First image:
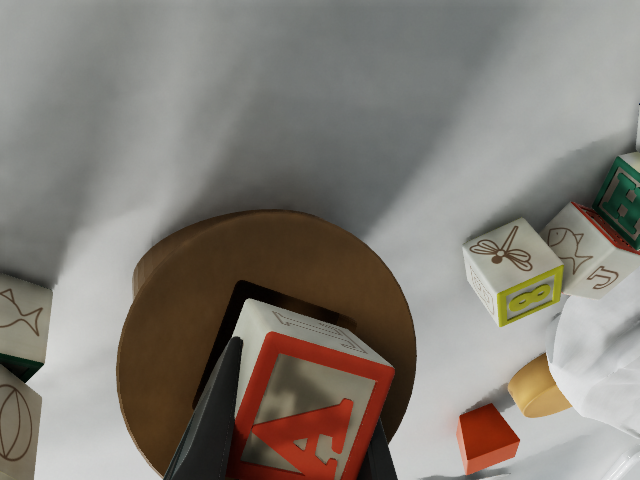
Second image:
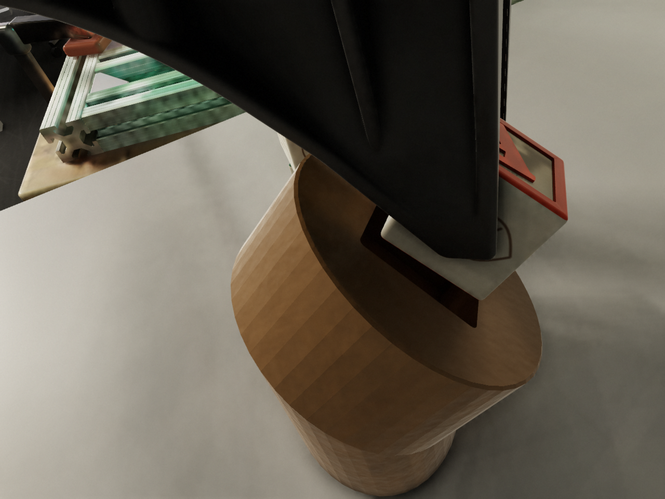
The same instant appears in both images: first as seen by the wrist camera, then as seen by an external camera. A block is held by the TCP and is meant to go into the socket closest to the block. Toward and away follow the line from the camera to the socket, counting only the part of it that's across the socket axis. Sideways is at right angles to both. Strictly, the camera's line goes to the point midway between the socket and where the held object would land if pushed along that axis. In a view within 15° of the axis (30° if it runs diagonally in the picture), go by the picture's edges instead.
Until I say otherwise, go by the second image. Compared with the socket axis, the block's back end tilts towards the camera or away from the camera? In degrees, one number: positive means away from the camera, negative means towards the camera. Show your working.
If it were straight, the block would be seen about 65° from end-on
It's seen about 59° from end-on
Its back end leans 65 - 59 = 6° towards the camera, so its leading end points away from the camera
Answer: -6

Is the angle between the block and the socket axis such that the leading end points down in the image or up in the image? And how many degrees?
3° down

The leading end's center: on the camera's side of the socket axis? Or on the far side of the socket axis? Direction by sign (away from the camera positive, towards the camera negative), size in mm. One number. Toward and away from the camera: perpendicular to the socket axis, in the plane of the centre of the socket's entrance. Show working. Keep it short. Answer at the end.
The second image: leading end at (439, 238), socket at (427, 250)
The first image: leading end at (279, 367), socket at (277, 363)
Let g be the gap along the axis, d the offset away from the second image's camera, and s the offset downward in the second image
s ≈ -0.1 mm
In the second image it looks 4.4 mm out along the axis: 0.89 g + 0.45 d = 4.4
In the first image it looks 1.2 mm out along the axis: 0.28 g - 0.88 d - 0.37 s = 1.2
Solving: g = 4.8 mm, d = 0.2 mm
Answer: 0.2

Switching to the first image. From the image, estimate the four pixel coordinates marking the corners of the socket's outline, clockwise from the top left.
(237, 278), (359, 319), (316, 444), (189, 410)

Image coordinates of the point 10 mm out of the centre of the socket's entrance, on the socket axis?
(284, 372)

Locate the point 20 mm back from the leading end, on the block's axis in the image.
(299, 398)

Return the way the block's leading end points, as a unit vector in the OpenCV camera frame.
[-0.29, -0.10, 0.95]

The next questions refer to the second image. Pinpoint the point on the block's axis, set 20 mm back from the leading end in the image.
(486, 184)

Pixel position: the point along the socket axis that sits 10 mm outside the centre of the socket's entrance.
(452, 225)

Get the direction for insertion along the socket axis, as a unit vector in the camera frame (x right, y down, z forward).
[-0.54, 0.64, 0.55]

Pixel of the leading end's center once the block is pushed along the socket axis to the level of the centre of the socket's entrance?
(427, 249)

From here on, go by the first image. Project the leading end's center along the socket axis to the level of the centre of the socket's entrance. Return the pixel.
(277, 363)

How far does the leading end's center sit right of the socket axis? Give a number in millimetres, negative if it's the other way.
-0.2
